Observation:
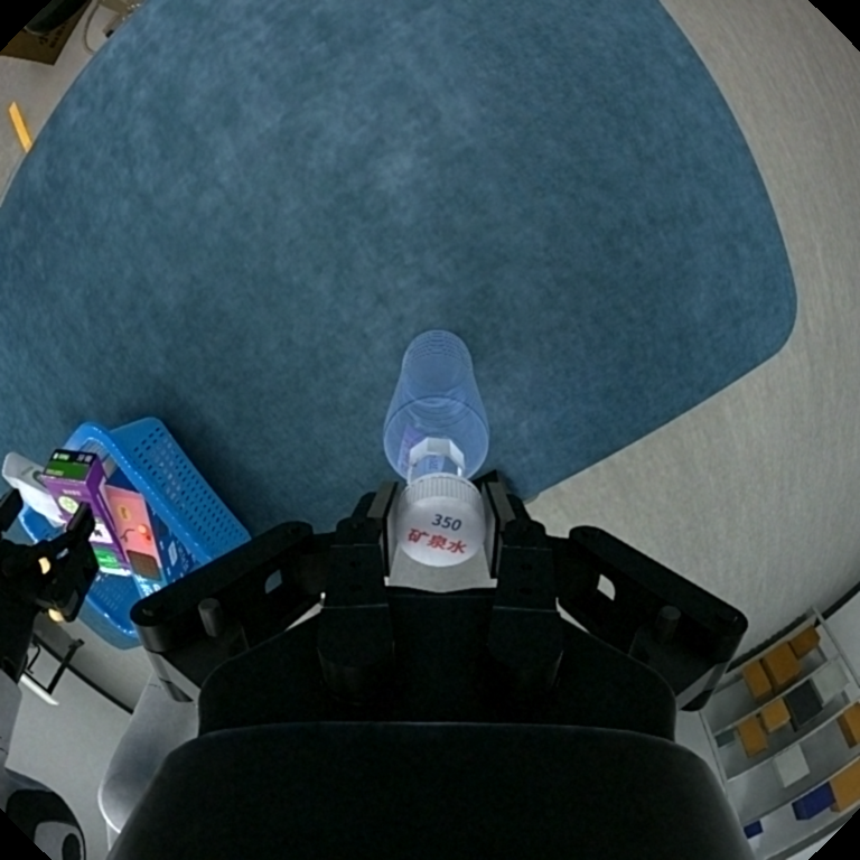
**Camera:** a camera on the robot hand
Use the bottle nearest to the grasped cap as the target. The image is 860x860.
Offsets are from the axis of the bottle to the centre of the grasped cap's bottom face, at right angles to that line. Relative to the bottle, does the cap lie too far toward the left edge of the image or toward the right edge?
It lies too far toward the right edge.
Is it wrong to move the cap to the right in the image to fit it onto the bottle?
Yes
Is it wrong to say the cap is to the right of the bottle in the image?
No
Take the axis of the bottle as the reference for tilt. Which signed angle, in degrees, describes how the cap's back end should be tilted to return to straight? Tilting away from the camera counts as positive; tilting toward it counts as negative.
+3°
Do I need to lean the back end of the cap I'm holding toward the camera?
No.
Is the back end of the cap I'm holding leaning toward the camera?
Yes.
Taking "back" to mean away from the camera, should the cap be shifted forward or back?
back
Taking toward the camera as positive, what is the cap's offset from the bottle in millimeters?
5.2 mm
